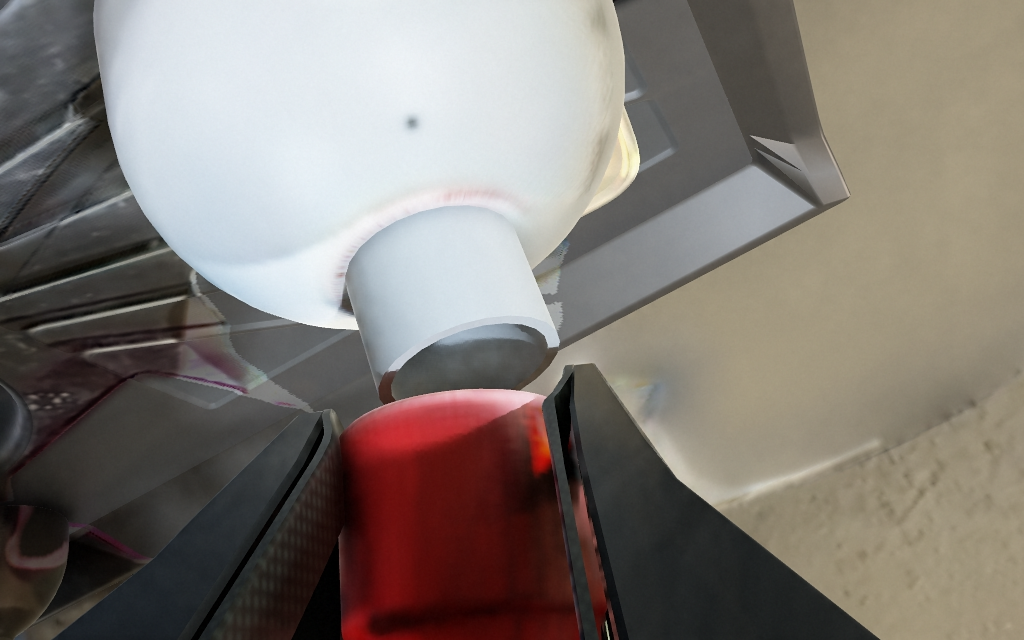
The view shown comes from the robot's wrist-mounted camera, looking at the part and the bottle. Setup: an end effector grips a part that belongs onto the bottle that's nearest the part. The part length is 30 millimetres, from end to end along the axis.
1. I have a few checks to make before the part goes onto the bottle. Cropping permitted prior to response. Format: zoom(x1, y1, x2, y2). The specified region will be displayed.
zoom(160, 160, 640, 640)
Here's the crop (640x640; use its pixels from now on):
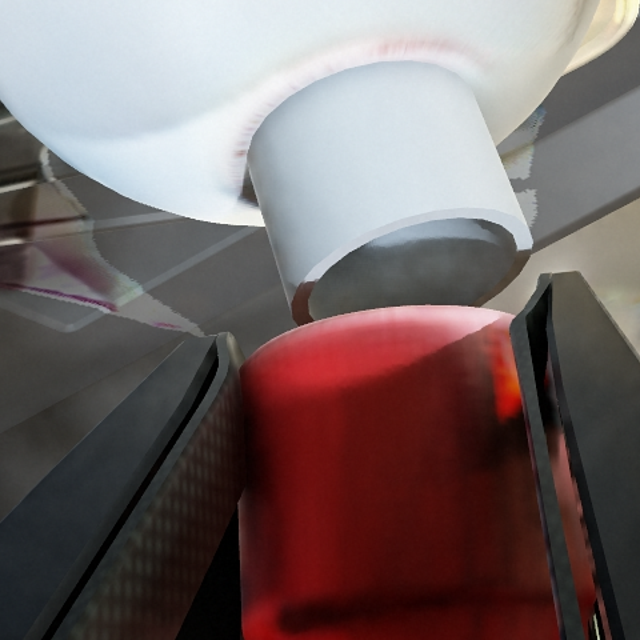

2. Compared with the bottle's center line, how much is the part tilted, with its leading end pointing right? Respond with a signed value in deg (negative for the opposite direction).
13

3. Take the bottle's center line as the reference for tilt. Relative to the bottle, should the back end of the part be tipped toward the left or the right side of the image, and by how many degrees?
Toward the right side, 13 degrees

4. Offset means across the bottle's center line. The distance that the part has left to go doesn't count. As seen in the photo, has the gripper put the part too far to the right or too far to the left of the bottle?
It has put it too far to the left.

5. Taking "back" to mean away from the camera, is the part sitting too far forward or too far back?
too far forward

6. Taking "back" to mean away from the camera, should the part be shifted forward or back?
back

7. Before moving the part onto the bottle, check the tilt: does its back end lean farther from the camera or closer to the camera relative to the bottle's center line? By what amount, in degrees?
4° farther

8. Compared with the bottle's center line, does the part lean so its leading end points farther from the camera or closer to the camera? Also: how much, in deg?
4° closer
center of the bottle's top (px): (414, 280)
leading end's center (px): (399, 360)
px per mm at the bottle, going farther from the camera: 5.1
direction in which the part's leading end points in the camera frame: [-0.11, -0.90, 0.43]
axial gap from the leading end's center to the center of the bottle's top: 7.1 mm
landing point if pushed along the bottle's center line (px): (376, 290)
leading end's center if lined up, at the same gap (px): (438, 349)
